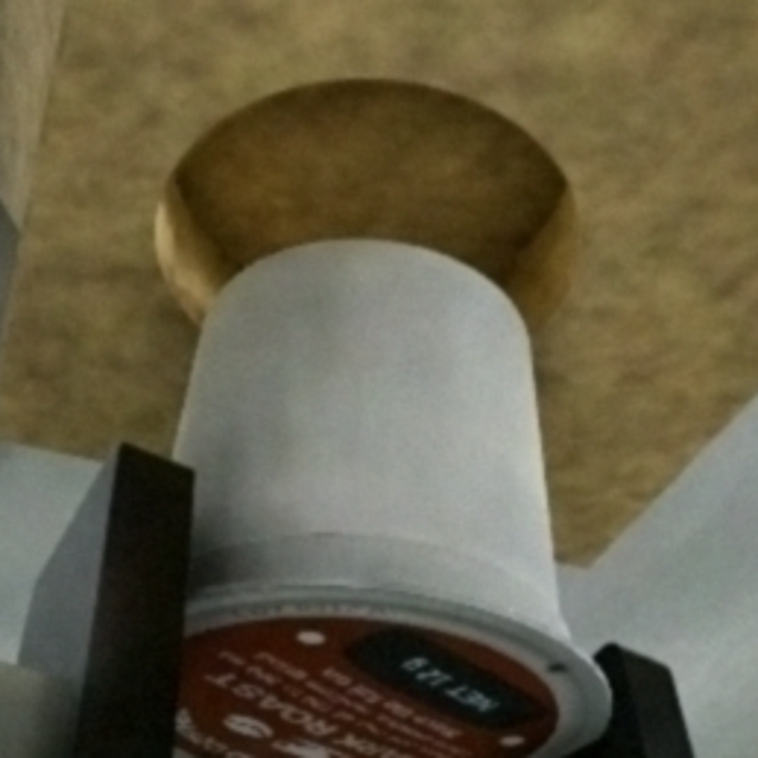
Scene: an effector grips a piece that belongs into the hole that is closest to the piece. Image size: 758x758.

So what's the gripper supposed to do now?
Swing the piece's back end 2.3° closer to the camera, pivoting on its leading end. Shift the piece 13.1 mm closer to the camera. Then push it straight in.
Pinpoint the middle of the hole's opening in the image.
[367, 255]
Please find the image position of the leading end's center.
[365, 349]
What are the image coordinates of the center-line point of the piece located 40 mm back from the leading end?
[346, 669]
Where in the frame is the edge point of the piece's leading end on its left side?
[202, 341]
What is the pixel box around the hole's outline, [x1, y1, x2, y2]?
[155, 79, 581, 389]
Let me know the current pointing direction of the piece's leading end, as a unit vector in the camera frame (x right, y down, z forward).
[0.05, -0.85, 0.52]
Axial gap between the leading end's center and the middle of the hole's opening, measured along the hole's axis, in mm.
1.6 mm
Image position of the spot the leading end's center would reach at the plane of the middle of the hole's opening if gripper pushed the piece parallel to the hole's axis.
[365, 338]
